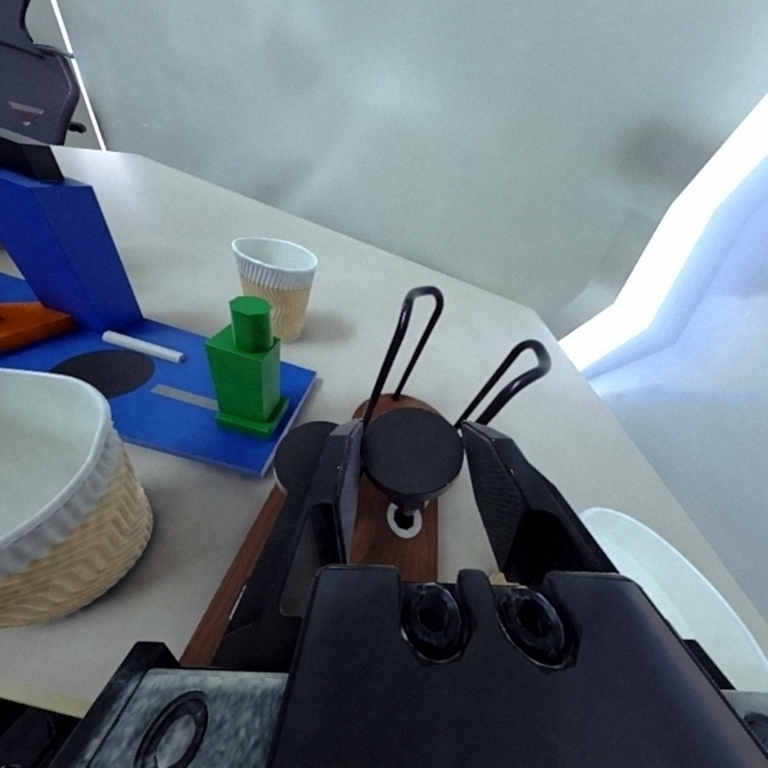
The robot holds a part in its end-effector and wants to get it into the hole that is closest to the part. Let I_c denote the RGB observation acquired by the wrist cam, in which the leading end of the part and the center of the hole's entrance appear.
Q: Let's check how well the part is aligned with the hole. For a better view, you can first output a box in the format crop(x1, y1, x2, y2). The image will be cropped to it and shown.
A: crop(370, 460, 470, 560)
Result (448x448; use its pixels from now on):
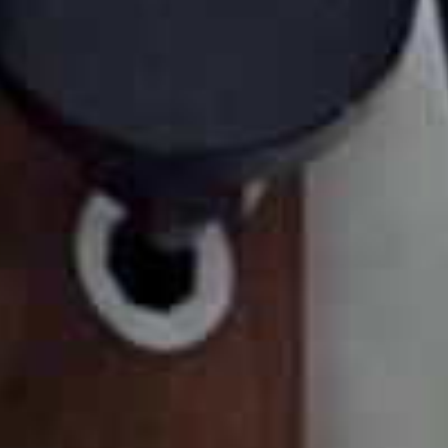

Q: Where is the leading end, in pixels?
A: (170, 219)

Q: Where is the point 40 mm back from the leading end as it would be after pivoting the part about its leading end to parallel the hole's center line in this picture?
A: (315, 63)

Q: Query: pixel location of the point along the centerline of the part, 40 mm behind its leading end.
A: (179, 38)

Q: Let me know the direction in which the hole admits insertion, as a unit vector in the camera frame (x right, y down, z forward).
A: [-0.29, 0.71, 0.65]

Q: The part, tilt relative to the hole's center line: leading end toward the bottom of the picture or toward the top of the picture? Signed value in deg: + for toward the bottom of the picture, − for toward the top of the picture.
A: 2

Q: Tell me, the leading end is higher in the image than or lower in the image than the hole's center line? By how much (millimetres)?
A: higher, 2 mm

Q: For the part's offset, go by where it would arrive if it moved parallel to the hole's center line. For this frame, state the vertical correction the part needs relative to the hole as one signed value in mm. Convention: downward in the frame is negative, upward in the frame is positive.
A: -2 mm

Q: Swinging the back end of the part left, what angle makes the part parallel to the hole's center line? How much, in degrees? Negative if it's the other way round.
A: -19

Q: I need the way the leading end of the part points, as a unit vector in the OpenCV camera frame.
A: [0.04, 0.77, 0.64]

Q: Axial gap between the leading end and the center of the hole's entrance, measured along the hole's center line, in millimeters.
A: 7 mm

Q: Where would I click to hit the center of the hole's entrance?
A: (155, 255)

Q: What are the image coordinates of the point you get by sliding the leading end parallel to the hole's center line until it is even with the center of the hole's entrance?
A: (151, 240)
